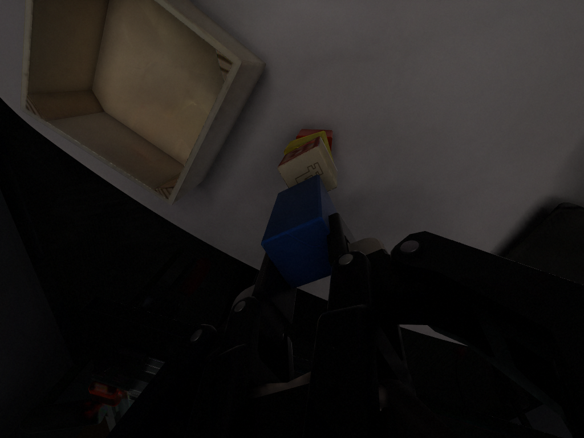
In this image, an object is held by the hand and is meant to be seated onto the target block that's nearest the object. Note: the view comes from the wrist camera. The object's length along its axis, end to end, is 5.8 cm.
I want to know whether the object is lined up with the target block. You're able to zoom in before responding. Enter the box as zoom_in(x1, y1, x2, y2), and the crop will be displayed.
zoom_in(190, 100, 400, 310)
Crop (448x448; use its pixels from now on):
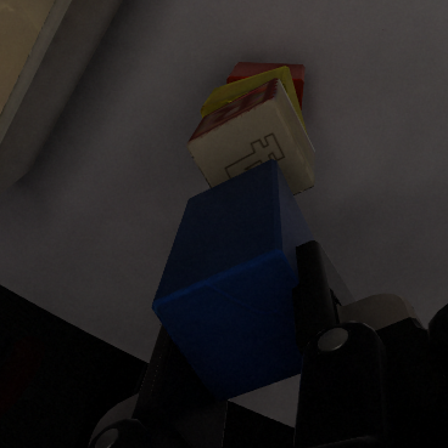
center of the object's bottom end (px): (251, 220)
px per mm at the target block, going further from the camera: 3.2
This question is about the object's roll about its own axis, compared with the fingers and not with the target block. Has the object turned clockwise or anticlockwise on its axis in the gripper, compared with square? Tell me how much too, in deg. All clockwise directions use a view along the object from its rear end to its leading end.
clockwise, 2.9°
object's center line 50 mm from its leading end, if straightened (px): (227, 322)
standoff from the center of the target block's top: 7.1 mm
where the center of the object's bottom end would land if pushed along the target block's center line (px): (253, 209)
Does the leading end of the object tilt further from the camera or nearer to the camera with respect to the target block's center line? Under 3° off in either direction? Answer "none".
further
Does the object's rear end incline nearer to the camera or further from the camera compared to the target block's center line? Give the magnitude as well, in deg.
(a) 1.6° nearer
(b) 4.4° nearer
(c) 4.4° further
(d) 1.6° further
b
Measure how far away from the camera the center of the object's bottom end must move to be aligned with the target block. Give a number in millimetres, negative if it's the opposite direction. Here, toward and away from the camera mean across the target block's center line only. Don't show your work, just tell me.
-13.9
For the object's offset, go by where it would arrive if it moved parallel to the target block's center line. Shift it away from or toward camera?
Toward
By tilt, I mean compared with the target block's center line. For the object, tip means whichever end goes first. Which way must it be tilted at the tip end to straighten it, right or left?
right
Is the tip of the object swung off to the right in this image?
No.
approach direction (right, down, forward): [0.16, -0.51, 0.85]
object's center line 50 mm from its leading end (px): (246, 312)
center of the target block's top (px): (250, 165)
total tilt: 5.8°
